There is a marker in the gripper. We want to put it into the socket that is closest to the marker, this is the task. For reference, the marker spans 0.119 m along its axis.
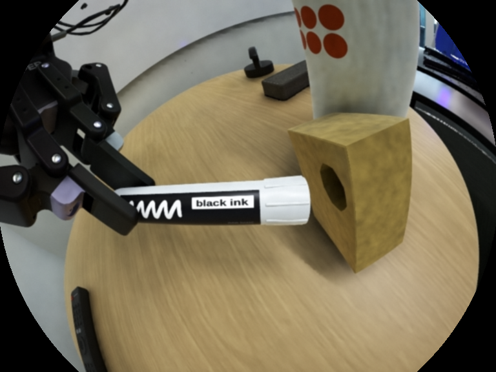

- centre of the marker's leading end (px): (304, 200)
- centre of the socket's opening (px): (332, 187)
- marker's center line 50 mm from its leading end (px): (184, 204)
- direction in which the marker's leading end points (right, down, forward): [1.00, -0.04, -0.07]
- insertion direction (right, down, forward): [0.91, -0.40, -0.09]
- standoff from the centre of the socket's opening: 16.0 mm
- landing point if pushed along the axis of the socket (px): (337, 184)

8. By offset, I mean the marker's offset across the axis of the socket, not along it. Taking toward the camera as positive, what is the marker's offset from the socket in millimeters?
6.7 mm

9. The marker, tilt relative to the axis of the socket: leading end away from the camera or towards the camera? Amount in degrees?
away, 5 degrees
